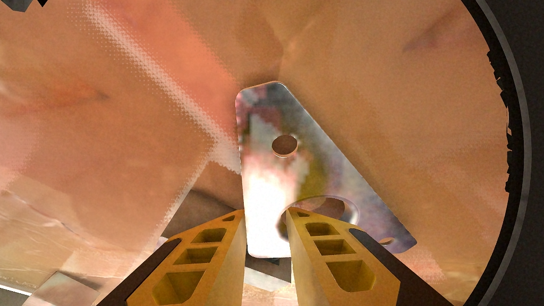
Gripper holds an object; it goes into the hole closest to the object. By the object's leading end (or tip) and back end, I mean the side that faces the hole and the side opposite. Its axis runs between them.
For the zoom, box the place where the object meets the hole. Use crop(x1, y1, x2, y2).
crop(150, 16, 440, 306)
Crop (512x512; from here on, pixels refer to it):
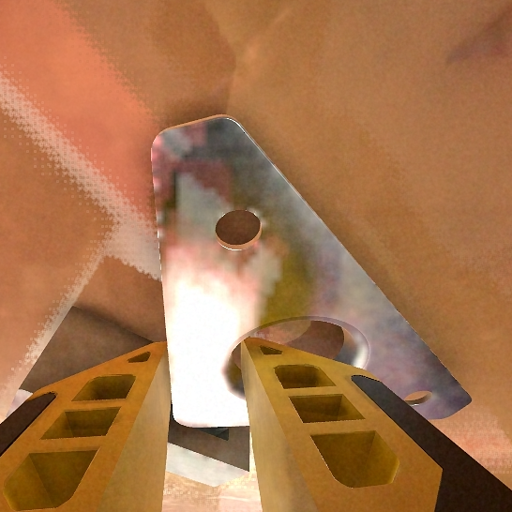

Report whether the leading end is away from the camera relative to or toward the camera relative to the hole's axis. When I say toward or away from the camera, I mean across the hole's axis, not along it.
Toward

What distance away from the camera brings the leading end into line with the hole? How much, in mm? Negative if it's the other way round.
5
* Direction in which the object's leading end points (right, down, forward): [-0.73, 0.58, 0.36]
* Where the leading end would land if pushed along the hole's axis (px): (177,425)
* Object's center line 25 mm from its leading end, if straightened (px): (219,395)
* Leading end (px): (181,422)
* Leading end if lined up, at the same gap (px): (193,416)

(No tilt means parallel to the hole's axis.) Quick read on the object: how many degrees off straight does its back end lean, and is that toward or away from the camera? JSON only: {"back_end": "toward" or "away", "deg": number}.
{"back_end": "away", "deg": 15}

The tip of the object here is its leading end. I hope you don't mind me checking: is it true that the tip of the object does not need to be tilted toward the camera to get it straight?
Yes
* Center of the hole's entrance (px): (189,419)

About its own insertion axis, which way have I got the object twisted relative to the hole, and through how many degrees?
Counterclockwise, through 6 degrees.
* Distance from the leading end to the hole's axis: 5 mm
